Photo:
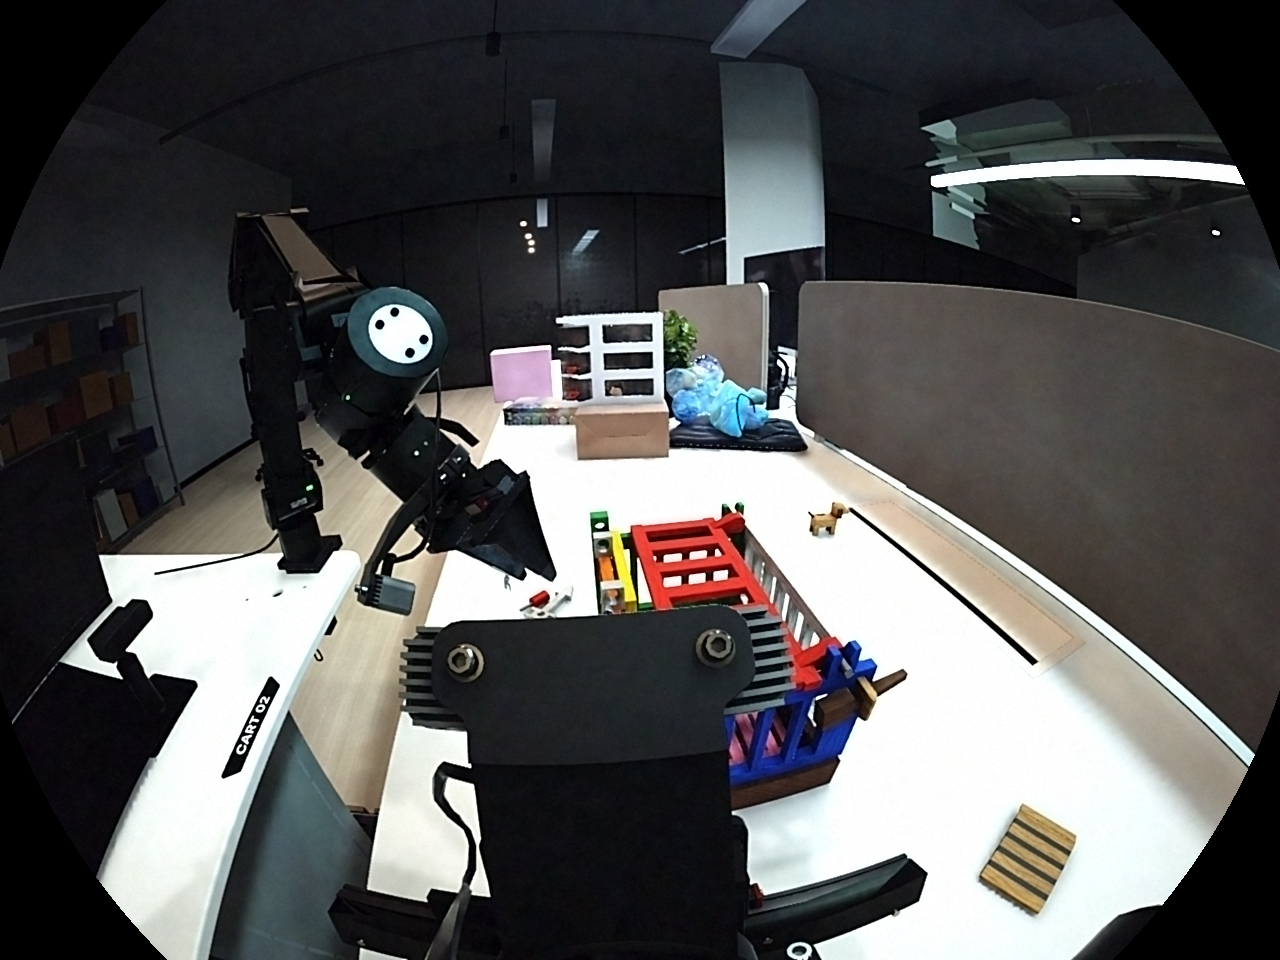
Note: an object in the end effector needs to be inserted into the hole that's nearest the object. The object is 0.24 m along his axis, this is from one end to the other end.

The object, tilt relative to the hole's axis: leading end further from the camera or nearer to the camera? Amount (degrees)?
Hard to tell from this view: probably between 11° nearer and 19° further. A closer look or another angle would help.
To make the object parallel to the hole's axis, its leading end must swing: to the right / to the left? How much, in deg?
Unclear from this view: probably between 15° left and 16° right. I'd look again from closer, or from another side.
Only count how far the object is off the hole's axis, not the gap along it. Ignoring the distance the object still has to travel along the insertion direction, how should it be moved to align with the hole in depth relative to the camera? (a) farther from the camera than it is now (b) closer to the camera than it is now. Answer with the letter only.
b
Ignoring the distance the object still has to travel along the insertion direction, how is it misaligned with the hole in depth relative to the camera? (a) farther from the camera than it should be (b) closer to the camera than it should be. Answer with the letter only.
a
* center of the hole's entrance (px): [613, 597]
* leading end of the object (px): [607, 607]
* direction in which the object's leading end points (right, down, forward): [-0.08, -0.45, 0.89]
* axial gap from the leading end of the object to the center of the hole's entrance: 3.7 mm
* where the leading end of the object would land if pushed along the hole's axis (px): [607, 603]
